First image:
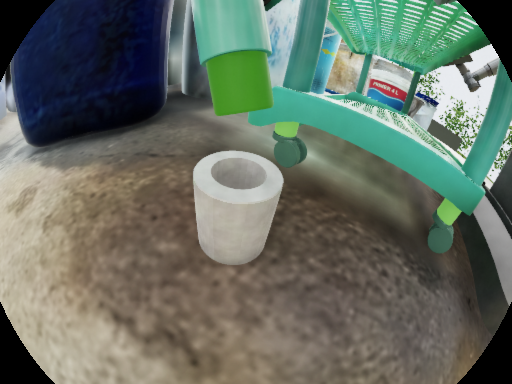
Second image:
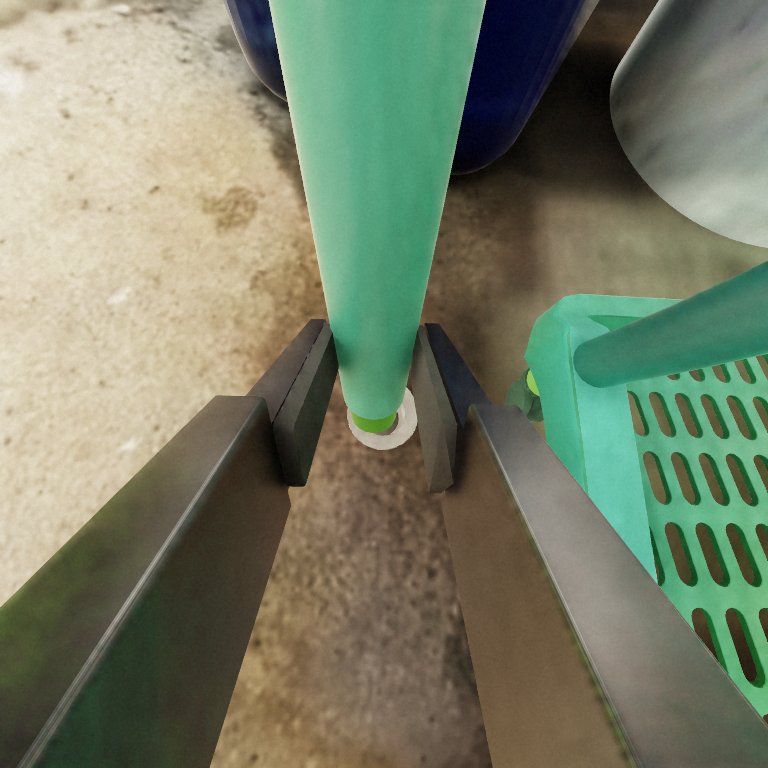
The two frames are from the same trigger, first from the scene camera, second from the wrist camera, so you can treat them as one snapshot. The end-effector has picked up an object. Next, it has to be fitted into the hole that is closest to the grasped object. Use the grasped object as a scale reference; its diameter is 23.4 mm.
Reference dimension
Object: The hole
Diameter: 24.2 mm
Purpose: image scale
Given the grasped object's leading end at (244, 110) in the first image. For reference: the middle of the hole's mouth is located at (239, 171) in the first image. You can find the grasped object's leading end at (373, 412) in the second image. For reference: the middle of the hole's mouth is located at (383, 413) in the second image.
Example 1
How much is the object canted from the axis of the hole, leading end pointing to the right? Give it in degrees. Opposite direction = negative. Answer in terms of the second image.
0
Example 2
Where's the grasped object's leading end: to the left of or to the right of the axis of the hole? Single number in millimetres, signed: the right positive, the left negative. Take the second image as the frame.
-5.0
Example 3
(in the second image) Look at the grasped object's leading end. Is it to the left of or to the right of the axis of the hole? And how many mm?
Left, 5.0 mm
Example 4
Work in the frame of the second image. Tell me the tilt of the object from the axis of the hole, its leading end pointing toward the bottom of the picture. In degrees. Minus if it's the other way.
20
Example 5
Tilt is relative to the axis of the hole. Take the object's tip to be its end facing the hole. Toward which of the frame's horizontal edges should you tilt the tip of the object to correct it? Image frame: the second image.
Toward the top edge
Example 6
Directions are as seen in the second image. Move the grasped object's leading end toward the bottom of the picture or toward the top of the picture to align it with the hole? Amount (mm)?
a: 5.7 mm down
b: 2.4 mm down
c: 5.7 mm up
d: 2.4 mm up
d
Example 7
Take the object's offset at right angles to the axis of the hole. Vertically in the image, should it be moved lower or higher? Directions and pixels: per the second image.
Higher
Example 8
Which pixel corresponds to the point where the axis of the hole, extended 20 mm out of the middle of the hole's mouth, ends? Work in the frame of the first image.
(244, 127)
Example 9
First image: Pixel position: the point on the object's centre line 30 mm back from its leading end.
(231, 27)
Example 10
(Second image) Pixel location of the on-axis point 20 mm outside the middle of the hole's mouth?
(384, 409)
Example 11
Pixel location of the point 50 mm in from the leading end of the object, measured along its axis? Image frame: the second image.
(374, 336)
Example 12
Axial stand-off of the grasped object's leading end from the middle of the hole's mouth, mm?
28.2 mm
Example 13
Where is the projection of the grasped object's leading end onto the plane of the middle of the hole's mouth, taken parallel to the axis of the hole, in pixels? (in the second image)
(373, 417)
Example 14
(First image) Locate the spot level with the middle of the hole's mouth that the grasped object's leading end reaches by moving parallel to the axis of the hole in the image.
(236, 178)
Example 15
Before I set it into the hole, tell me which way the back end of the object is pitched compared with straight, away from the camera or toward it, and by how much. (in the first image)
Away from the camera by 12°
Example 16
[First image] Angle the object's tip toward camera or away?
away
